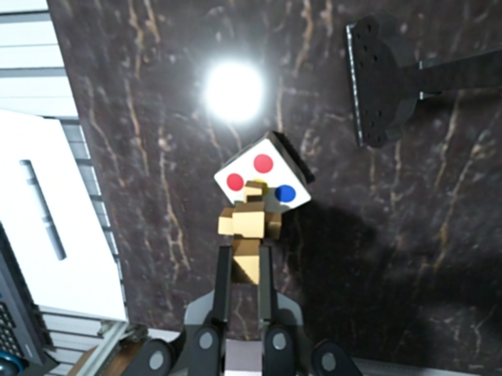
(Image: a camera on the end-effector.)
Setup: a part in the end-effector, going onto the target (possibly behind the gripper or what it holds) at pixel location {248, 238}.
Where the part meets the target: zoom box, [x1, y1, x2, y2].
[190, 190, 310, 310]
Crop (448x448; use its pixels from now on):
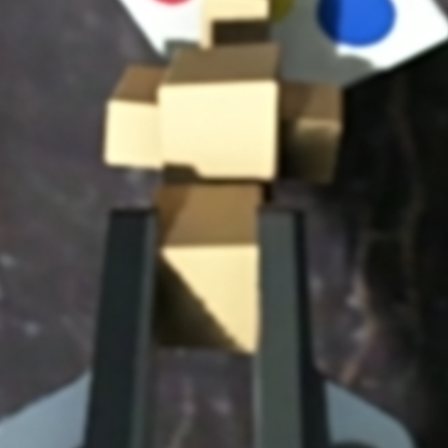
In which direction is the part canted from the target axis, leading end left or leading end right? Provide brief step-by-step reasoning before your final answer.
Leading end at (207, 234)
10 mm back along its center line: (205, 279)
If it were straight, that would be at (197, 277)
The difference has a component of 8.3 px right
At about 6.68 px/mm, that's 8.3 / 6.68 = 1.2 mm
Its rear end leans asin(1.2 / 10) = 7° that way, so its leading end points left
=> Left
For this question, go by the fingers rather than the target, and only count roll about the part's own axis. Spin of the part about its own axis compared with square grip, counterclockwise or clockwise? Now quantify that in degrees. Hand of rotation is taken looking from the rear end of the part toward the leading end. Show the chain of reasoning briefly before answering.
Across its leading end, its midline runs from (153, 236) to (262, 233)
Square in the fingers, that would run from (153, 233) to (262, 235)
So it's rolled about 3° counterclockwise
=> 3 degrees counterclockwise
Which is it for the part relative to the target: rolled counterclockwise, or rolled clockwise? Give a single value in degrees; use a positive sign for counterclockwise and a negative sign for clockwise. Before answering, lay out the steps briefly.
Across its leading end, its midline runs from (153, 236) to (262, 233)
Matched to the target, that would run from (153, 234) to (262, 234)
So it's rolled about 2° counterclockwise
=> 2
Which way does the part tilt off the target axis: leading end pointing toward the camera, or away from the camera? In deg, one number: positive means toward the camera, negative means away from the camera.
1
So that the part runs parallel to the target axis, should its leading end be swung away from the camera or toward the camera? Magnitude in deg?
1 degree away
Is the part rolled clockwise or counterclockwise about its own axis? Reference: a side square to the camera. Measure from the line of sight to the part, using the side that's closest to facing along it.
Counterclockwise
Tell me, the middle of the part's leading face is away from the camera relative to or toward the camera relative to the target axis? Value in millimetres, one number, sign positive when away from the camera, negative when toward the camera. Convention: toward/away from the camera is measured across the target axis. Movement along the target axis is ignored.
8.8
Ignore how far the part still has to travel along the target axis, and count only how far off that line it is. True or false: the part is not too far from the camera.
False
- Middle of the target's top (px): (217, 181)
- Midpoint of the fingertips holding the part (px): (208, 232)
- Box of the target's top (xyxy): [158, 83, 276, 272]
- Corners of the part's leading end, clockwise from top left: (148, 185), (260, 182), (263, 280), (158, 283)
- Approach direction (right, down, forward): [0.13, -0.36, 0.92]
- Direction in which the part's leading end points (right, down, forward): [0.01, -0.41, 0.91]
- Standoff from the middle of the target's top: 2.4 mm
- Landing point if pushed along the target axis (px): (209, 225)
